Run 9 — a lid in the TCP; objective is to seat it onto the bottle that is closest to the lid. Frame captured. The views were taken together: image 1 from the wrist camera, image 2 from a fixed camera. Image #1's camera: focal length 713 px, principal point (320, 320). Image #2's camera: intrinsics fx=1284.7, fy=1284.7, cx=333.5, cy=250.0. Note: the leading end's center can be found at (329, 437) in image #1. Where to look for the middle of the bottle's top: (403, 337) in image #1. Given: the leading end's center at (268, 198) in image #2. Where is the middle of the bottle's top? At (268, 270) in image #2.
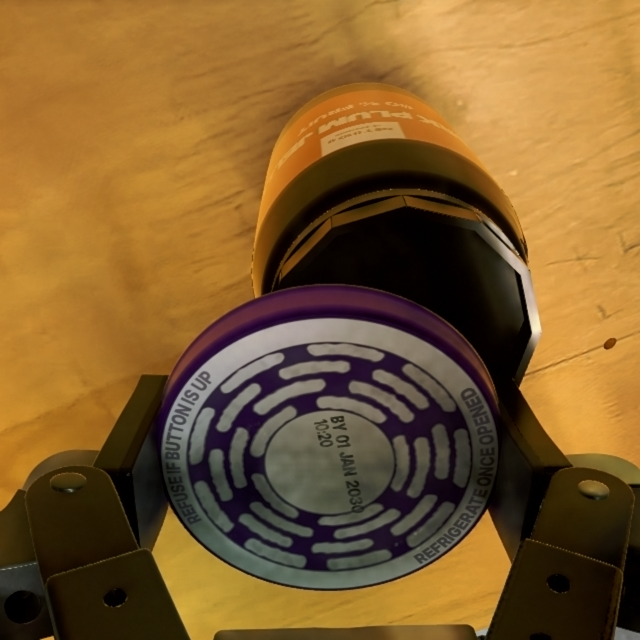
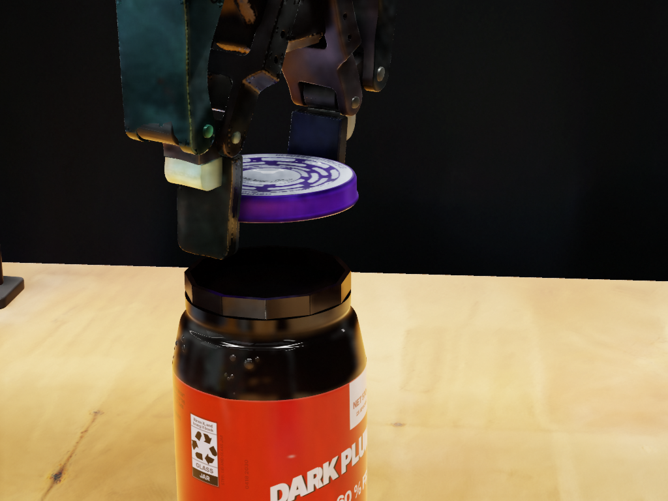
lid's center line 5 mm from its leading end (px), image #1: (329, 453)
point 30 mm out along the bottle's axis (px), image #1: (422, 416)
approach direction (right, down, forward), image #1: [-0.01, -0.45, 0.89]
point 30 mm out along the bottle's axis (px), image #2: (267, 190)
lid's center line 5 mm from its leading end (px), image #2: (268, 184)
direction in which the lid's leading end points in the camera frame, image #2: [0.00, 0.95, 0.30]
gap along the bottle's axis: 21.5 mm
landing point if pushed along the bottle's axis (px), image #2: (269, 253)
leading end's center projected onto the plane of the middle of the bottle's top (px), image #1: (327, 380)
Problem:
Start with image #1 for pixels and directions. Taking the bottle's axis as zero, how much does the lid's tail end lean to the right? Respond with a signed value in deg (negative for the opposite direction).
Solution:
-1
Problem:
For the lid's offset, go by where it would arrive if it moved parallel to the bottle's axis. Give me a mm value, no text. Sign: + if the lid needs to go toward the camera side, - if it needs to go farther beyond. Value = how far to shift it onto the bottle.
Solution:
8.3
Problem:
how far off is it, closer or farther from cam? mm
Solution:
farther, 8.3 mm
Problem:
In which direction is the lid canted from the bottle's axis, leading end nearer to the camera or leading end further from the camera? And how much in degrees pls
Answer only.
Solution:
0 deg
